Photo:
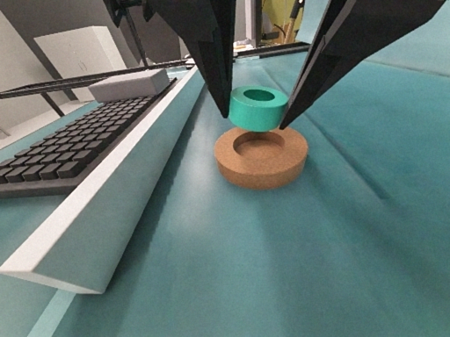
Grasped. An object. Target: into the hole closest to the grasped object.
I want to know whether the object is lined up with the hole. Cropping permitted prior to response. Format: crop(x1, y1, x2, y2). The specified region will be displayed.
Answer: crop(190, 60, 300, 170)
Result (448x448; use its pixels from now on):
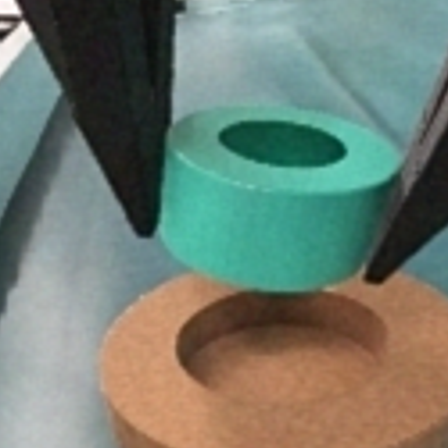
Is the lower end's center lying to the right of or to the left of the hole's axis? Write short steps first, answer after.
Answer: Lower end at [262, 237], hole at [279, 337]
Gap along the axis ≈ 21.4 mm
Pushed straight in, it lands at [263, 325]
Its miss has a component of 15.5 px to the left
Scale that way ≈ 4.52 px/mm
Offset = 15.5 / 4.52 = 3.4 mm
So: Left
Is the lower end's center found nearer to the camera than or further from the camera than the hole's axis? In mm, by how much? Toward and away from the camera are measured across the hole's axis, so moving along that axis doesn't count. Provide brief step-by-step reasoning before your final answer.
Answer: Lower end at [262, 237], hole at [279, 337]
Gap along the axis ≈ 21.4 mm
Pushed straight in, it lands at [263, 325]
Its miss has a component of 13.2 px further from the camera
Scale that way ≈ 2.41 px/mm
Offset = 13.2 / 2.41 = 5.5 mm
So: Further, 5.5 mm
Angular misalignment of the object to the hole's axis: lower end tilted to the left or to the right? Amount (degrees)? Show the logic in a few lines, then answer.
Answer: Lower end at [262, 237]
10 mm back along its center line: [272, 189]
If it were straight, that would be at [262, 189]
The difference has a component of 10.2 px to the right
At about 5.21 px/mm, that's 10.2 / 5.21 = 2.0 mm
Its back end leans asin(2.0 / 10) = 12° that way, so its lower end points to the left
So: Left, 12°
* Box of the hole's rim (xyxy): [175, 286, 390, 403]
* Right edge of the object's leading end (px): [367, 249]
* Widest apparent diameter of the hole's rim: 216 px
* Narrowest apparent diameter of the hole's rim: 117 px
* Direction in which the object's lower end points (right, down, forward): [-0.06, 0.70, 0.71]
